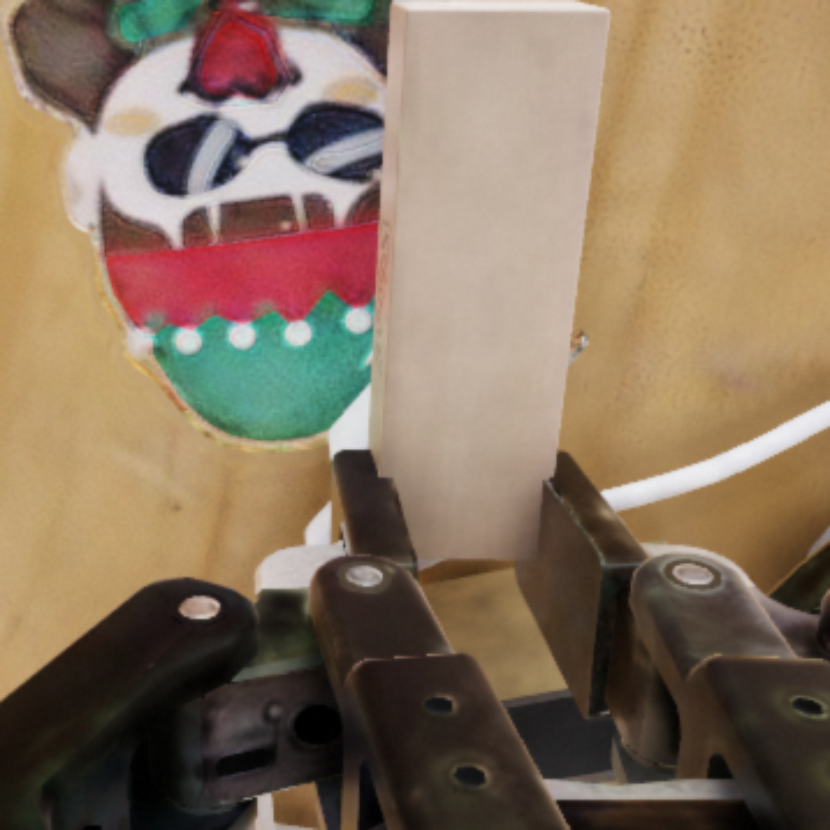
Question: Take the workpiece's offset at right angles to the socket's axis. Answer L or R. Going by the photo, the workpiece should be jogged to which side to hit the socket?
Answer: R
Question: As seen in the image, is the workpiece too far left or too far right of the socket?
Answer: Too far left
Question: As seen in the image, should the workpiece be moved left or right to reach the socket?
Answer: Right
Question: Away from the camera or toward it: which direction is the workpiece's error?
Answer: Away from the camera.
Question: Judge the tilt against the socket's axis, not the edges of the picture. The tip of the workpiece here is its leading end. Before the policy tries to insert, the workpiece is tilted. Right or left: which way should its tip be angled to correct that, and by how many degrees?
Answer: Right, 13 degrees
